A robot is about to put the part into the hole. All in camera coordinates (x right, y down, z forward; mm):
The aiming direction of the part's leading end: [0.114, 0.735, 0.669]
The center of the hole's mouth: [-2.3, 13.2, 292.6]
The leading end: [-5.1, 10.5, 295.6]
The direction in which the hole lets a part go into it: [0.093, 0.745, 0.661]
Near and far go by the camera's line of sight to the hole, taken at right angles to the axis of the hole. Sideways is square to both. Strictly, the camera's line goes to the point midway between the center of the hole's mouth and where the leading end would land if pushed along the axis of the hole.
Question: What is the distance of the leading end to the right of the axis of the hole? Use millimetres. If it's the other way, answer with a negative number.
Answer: -2.3
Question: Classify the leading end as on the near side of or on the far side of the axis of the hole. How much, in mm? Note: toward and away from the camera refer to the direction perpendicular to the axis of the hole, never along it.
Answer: Far side, 4.4 mm
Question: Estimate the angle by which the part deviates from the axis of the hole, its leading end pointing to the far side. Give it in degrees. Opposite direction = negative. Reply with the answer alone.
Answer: +1
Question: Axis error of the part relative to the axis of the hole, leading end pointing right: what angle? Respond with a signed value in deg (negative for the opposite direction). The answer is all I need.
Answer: +1
